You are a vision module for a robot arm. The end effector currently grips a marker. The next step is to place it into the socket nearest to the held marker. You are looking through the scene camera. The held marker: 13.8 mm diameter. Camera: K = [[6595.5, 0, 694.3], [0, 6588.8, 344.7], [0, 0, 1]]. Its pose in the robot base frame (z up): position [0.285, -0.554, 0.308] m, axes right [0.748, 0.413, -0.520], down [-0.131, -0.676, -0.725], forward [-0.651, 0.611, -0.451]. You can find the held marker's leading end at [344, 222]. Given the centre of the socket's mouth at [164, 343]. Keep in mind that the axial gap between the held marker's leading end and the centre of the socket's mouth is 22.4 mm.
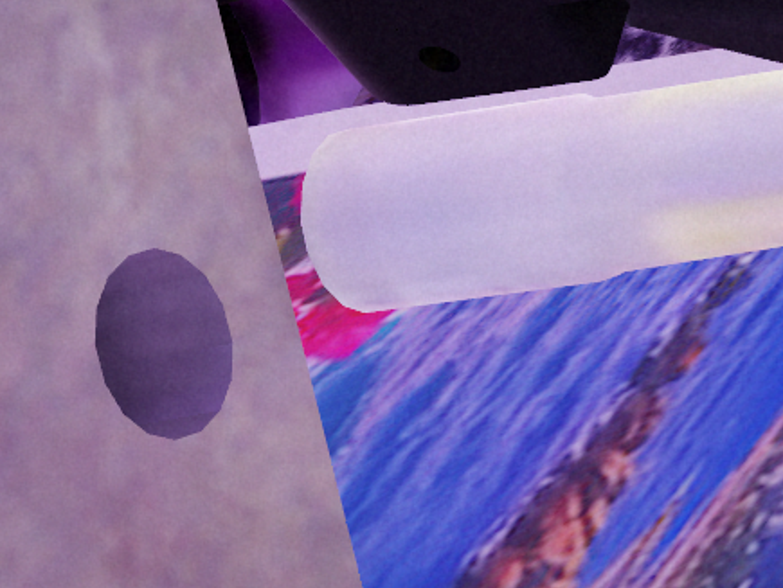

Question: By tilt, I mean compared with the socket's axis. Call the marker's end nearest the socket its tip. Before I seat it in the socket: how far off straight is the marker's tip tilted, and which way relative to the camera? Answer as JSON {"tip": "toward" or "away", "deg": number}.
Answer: {"tip": "toward", "deg": 7.1}
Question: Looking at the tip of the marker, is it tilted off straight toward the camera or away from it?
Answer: Toward
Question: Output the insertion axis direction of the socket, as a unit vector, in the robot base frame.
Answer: [-1.00, 0.00, 0.00]
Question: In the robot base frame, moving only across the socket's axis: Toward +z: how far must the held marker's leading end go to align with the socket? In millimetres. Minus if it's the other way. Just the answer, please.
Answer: -6.0
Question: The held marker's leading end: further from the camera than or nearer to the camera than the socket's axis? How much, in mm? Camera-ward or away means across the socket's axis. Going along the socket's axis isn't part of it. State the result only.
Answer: 1.3 mm nearer
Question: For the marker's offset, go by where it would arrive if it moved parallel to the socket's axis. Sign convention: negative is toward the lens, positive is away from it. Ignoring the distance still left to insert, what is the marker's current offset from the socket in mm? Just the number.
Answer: -1.3
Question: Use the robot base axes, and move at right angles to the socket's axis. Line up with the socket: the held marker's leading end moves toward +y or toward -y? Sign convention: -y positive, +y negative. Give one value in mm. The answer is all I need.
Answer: +2.6
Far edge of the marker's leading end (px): [397, 212]
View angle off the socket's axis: 44.9 degrees
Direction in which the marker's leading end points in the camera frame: [-0.83, 0.11, 0.55]
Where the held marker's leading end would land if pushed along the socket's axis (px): [136, 264]
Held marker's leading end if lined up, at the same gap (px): [372, 304]
